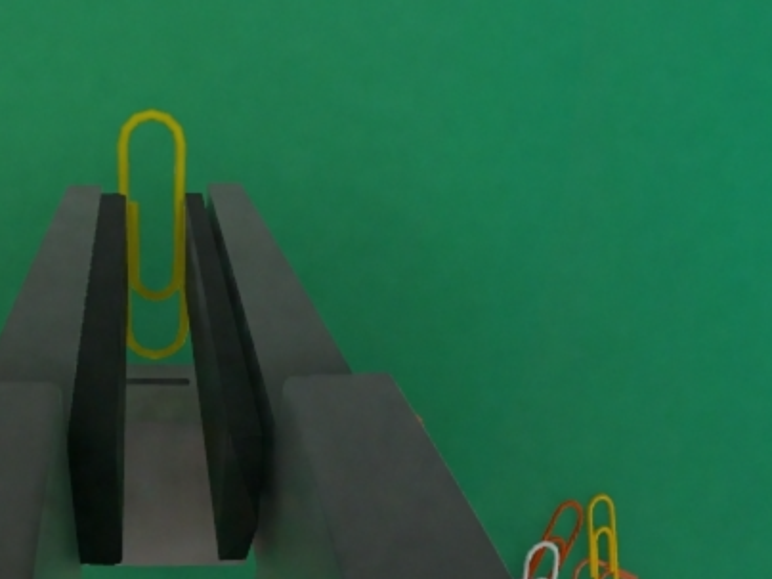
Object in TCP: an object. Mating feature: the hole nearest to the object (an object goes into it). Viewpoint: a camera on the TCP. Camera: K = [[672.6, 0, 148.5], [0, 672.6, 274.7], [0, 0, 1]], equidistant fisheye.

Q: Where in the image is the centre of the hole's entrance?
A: (156, 381)

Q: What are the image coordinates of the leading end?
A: (155, 359)

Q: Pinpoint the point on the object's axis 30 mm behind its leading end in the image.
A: (155, 133)

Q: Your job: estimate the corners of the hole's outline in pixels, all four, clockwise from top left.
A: (123, 378), (190, 378), (190, 385), (123, 384)

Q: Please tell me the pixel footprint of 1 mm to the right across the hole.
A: 7.2

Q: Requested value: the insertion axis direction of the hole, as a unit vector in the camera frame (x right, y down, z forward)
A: [-0.01, 0.92, 0.40]

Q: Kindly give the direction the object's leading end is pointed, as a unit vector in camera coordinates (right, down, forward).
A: [0.00, 0.91, 0.41]

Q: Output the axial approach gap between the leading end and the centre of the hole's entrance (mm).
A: 5 mm

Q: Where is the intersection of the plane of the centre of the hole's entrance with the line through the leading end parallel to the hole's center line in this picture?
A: (154, 392)

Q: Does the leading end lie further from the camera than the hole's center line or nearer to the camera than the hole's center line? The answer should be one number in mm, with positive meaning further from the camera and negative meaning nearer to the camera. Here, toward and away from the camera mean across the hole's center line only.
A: -3

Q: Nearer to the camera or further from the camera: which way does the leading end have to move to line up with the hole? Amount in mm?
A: further, 3 mm

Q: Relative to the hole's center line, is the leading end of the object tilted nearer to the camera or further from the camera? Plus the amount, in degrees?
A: further, 0.7°

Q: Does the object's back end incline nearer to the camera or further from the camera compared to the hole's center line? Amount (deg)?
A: nearer, 0.7°

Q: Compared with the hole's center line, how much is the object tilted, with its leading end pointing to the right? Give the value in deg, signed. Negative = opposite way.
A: +0.6

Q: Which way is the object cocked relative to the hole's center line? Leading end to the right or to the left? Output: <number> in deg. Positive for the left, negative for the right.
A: -0.6
